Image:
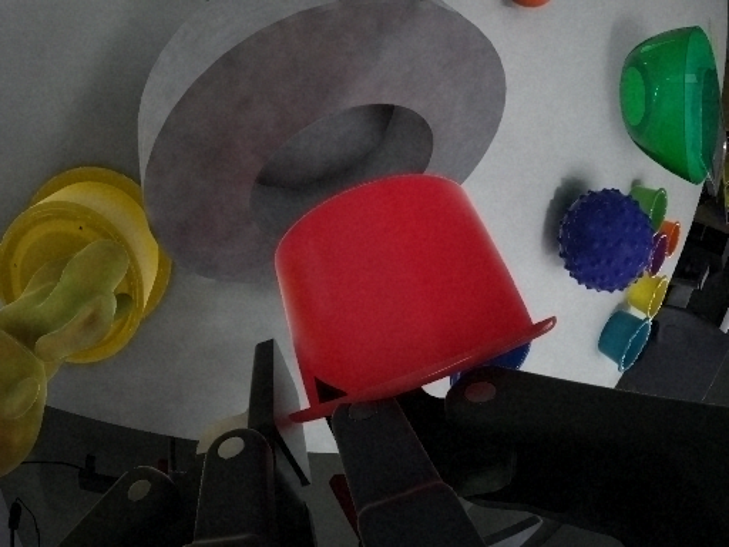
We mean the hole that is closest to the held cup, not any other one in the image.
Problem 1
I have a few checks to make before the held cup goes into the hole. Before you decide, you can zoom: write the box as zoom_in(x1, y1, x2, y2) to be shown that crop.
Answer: zoom_in(110, 0, 560, 450)
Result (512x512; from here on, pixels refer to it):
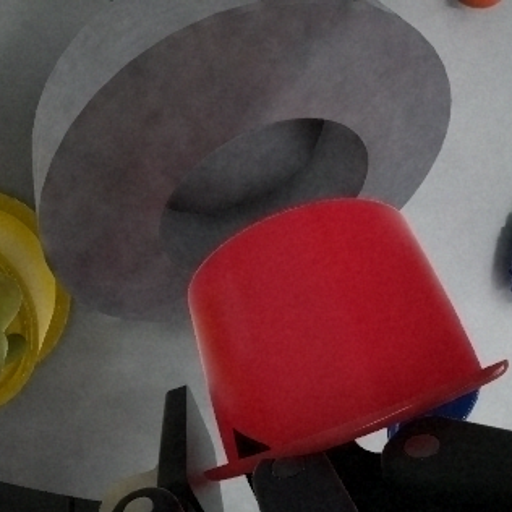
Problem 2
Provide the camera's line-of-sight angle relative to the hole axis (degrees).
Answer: 56.6 degrees
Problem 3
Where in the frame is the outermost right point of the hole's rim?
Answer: (368, 157)
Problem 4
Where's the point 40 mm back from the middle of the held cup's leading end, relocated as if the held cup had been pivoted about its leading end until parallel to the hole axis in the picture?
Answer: (376, 410)
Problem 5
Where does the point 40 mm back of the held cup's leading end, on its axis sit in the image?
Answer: (356, 418)
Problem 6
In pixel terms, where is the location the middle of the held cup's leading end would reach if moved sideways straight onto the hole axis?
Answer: (299, 262)
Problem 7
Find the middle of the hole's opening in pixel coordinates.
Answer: (269, 208)
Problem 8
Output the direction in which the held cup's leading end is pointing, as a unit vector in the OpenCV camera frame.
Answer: [-0.31, -0.89, 0.32]
